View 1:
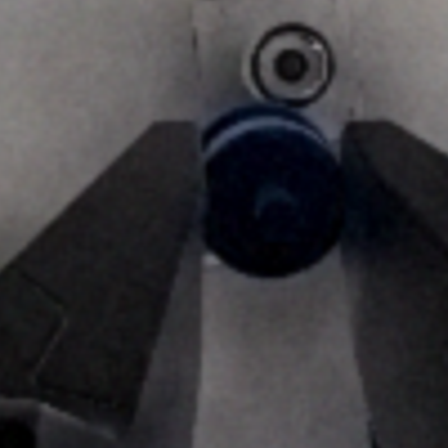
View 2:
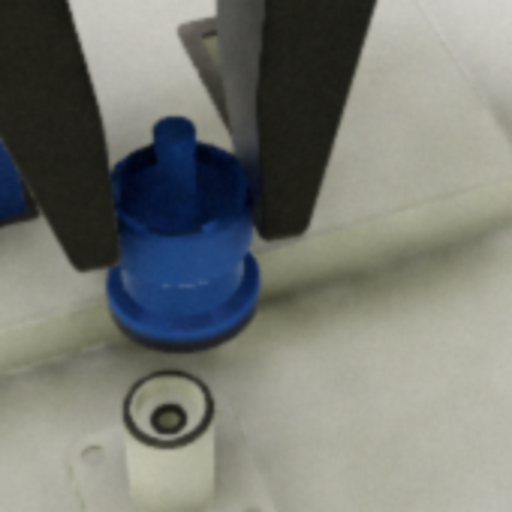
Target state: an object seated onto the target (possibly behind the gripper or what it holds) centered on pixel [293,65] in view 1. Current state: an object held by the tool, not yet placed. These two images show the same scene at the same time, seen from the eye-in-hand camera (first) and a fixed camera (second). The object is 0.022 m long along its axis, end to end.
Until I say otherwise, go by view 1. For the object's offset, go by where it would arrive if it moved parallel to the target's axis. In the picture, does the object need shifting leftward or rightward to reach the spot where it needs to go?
It needs shifting rightward.
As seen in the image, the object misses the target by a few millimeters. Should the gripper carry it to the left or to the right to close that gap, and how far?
To the right, 3.6 mm
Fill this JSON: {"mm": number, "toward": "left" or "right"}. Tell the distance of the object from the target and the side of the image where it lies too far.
{"mm": 3.6, "toward": "left"}
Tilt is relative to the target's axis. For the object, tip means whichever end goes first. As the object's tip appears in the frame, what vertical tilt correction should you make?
Tip tilted down
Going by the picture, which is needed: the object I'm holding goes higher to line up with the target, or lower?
higher
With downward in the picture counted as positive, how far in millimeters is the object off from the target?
+10.6 mm
